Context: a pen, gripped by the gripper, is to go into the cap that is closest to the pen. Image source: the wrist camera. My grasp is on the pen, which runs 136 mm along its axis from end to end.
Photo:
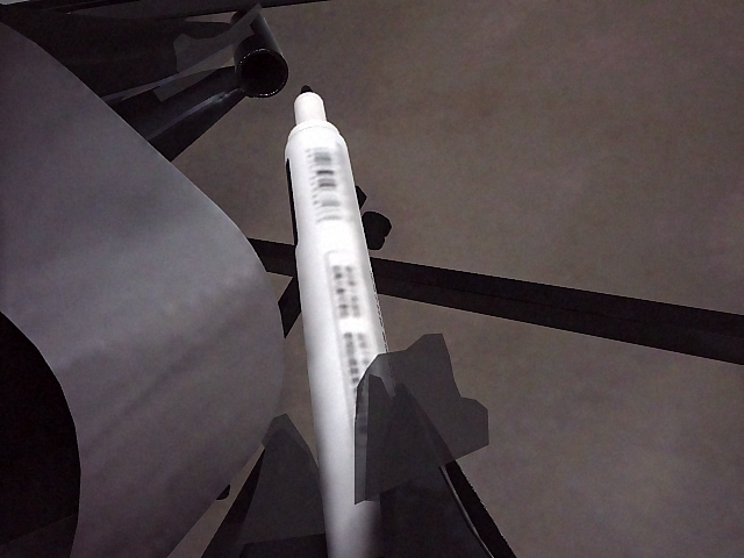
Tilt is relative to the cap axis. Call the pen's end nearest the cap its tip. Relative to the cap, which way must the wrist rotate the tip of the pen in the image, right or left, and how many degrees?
Left, 8 degrees
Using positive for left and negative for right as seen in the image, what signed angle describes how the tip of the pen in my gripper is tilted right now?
-8°
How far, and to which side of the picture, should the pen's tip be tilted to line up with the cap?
8° to the left
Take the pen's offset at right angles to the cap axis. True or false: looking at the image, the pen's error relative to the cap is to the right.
True
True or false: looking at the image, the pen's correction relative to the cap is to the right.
False
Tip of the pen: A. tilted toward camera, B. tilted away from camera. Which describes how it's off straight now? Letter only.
A
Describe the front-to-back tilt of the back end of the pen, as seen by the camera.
Leaning away from the camera
